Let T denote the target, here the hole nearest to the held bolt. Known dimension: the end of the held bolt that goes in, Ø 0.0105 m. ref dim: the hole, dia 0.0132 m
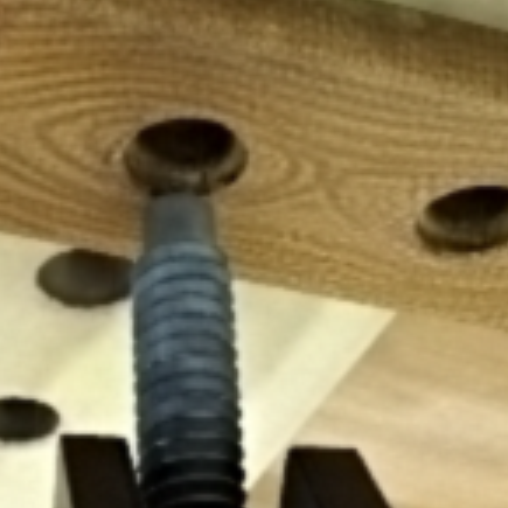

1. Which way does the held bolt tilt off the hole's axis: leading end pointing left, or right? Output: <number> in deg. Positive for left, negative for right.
1

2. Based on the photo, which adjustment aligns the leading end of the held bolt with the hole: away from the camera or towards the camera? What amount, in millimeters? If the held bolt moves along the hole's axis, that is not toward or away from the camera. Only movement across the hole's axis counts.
Towards, 7 mm
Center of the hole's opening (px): (183, 159)
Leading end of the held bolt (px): (177, 212)
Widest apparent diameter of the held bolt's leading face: 75 px
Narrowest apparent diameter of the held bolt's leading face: 44 px
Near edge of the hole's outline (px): (182, 120)
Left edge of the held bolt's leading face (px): (140, 214)
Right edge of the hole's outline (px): (244, 156)
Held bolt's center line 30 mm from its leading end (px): (189, 444)
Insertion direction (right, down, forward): [0.04, -0.88, 0.48]
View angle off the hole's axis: 52°
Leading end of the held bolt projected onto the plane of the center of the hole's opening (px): (177, 197)
